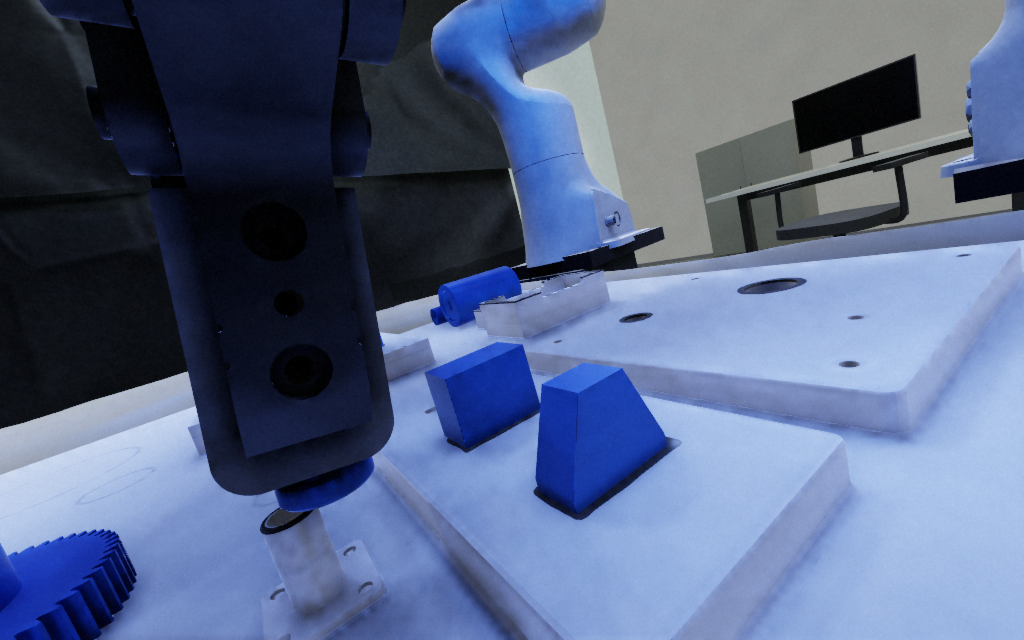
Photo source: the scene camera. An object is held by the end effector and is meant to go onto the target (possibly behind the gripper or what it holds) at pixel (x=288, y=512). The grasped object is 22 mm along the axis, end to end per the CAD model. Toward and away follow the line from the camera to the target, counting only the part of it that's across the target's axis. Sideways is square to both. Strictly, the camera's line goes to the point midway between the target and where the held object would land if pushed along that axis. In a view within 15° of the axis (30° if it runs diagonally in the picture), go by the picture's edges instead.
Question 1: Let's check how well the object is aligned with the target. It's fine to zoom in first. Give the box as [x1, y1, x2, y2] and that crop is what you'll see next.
[200, 360, 440, 600]
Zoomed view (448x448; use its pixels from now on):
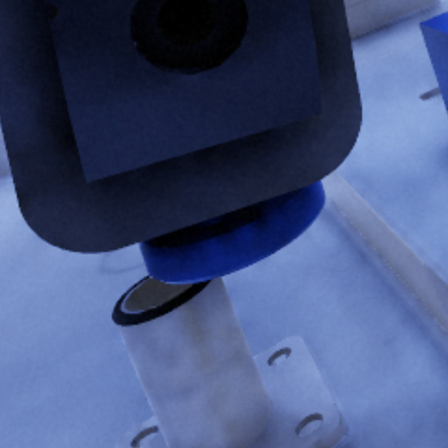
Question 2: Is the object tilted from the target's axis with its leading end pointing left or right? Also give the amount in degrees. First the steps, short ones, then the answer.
Leading end at (241, 234)
10 mm back along its center line: (209, 127)
If it were straight, that would be at (202, 130)
The difference has a component of 7.8 px right
At about 13.4 px/mm, that's 7.8 / 13.4 = 0.6 mm
Its top leans asin(0.6 / 10) = 3° that way, so its leading end points left
Final answer: 3° left
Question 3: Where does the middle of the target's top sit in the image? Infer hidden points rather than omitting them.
(164, 284)
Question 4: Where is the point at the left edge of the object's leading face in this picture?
(148, 276)
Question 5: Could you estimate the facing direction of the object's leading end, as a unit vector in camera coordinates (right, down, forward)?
[0.21, 0.97, 0.14]
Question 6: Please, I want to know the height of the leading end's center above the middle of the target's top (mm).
2.0
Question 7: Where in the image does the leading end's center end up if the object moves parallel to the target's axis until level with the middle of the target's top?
(249, 254)
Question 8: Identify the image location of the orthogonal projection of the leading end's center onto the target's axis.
(155, 264)
